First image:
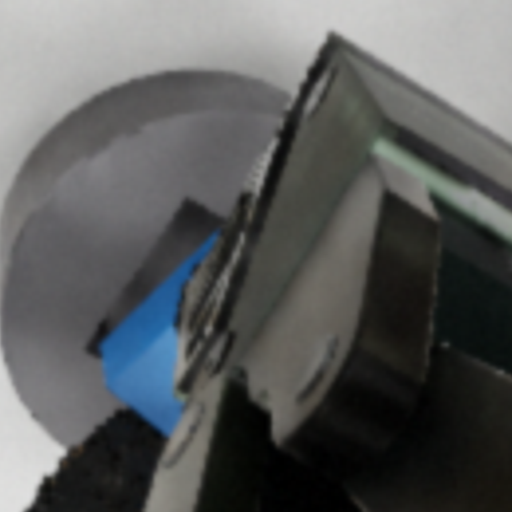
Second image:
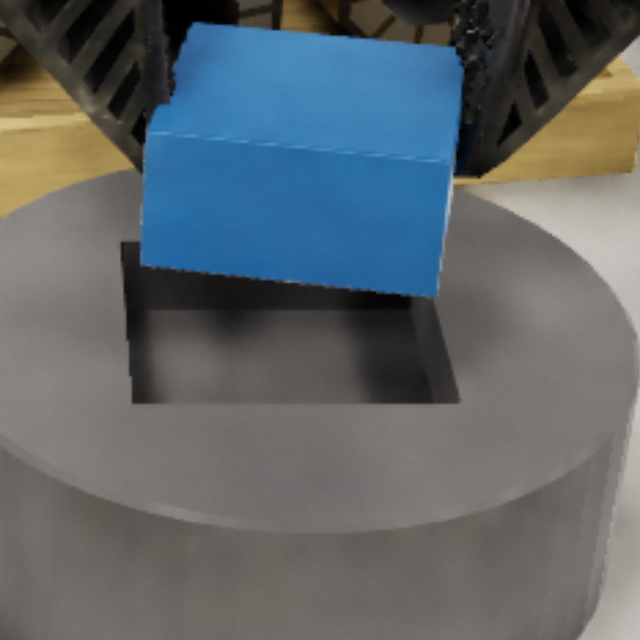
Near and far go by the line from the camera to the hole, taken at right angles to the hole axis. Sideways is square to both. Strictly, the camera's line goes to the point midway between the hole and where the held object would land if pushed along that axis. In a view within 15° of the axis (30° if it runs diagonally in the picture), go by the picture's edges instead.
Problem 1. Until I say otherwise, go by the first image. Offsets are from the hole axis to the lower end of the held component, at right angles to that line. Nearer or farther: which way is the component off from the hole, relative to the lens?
Nearer

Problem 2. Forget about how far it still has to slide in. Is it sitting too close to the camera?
Yes

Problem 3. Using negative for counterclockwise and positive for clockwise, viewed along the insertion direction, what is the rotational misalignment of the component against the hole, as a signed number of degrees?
+12°

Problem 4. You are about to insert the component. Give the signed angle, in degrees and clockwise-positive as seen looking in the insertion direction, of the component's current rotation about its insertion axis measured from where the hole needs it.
+12°

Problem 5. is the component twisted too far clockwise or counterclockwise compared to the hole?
clockwise

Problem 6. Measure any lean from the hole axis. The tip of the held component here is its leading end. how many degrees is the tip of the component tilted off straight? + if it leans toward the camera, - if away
-3°

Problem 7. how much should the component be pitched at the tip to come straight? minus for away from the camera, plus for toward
+3°
